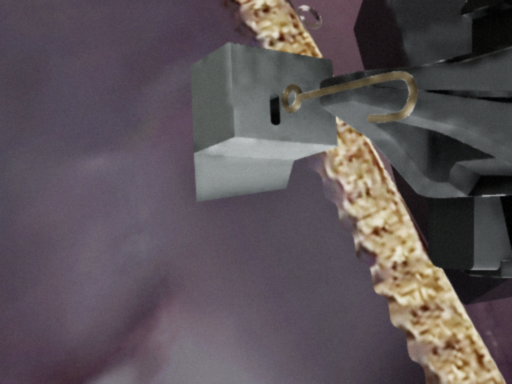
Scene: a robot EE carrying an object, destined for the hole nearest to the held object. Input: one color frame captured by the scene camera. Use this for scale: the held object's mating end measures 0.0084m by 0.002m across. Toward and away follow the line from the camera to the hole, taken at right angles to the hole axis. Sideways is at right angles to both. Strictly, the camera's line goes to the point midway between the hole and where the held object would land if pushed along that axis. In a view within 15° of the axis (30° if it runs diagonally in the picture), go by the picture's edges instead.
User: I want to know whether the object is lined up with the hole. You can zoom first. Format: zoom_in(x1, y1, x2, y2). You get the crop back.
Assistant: zoom_in(240, 40, 360, 160)
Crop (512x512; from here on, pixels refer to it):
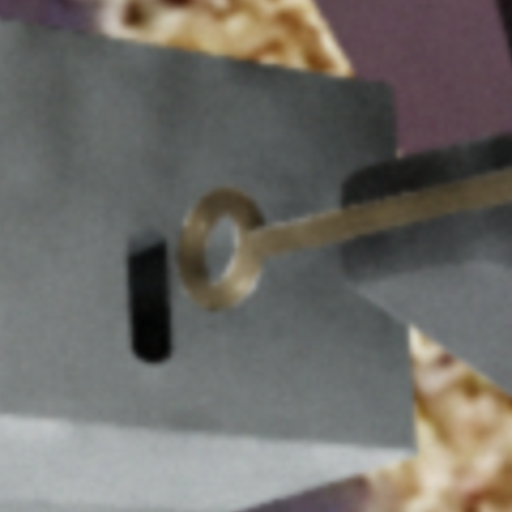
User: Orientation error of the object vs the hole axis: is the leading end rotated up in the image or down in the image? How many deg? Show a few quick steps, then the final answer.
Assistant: Leading end at (182, 255)
20 mm back along its center line: (380, 221)
If it were straight, that would be at (365, 174)
The difference has a component of 49.0 px down in the image
At about 16.18 px/mm, that's 49.0 / 16.18 = 3.0 mm
Its back end leans asin(3.0 / 20) = 9° that way, so its leading end points up in the image
So: 9 deg up
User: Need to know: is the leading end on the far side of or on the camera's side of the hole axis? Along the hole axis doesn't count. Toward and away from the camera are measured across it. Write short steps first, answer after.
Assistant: Leading end at (182, 255), hole at (148, 294)
Gap along the axis ≈ 6.6 mm
Pushed straight in, it lands at (127, 278)
Its miss has a component of 13.0 px towards the camera
Scale that way ≈ 11.48 px/mm
Offset = 13.0 / 11.48 = 1.1 mm
So: Camera's side
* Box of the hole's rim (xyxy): [126, 225, 171, 363]
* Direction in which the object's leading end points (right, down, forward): [-0.59, 0.00, 0.81]
